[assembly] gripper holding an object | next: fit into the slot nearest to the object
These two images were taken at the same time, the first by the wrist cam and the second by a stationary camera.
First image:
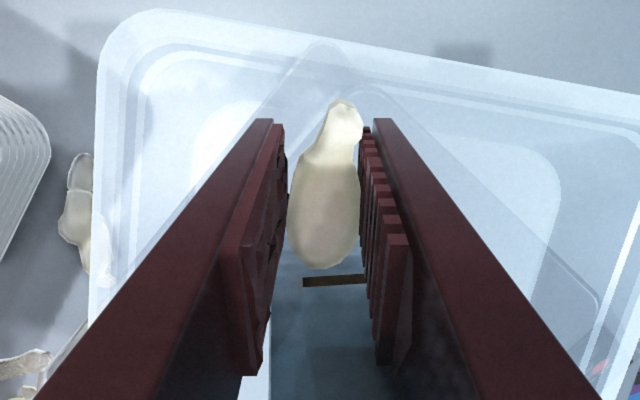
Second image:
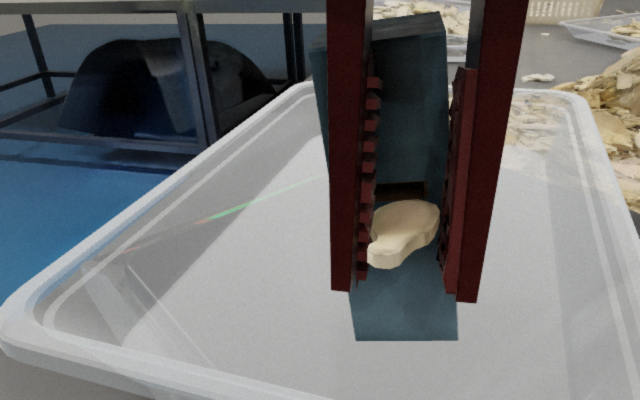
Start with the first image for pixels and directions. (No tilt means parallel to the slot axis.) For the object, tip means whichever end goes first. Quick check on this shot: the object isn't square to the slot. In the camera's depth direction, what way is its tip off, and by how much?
Away from the camera, 10°
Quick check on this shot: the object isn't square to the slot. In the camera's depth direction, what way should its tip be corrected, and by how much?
Toward the camera, 10°
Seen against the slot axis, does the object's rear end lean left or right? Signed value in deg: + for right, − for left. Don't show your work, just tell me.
8
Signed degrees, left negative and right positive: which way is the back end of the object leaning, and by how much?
+8°
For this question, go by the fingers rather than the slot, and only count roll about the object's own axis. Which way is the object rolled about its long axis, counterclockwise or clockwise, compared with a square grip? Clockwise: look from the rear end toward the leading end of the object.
counterclockwise
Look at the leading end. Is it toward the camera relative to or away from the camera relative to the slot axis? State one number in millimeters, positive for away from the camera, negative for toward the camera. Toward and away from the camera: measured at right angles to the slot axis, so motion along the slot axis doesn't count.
1.8
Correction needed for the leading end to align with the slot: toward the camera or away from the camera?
toward
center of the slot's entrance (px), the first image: (344, 279)
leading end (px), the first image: (319, 265)
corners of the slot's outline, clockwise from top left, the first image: (301, 277), (382, 272), (389, 281), (303, 287)
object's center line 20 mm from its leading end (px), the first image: (331, 178)
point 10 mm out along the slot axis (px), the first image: (344, 234)
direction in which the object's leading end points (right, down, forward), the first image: [-0.12, 0.92, 0.38]
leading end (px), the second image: (409, 204)
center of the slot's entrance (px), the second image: (388, 192)
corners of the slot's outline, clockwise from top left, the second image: (352, 186), (424, 181), (425, 198), (354, 202)
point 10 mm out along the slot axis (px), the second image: (386, 211)
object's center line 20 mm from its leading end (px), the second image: (397, 233)
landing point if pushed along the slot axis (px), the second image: (409, 200)
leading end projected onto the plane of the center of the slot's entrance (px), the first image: (319, 275)
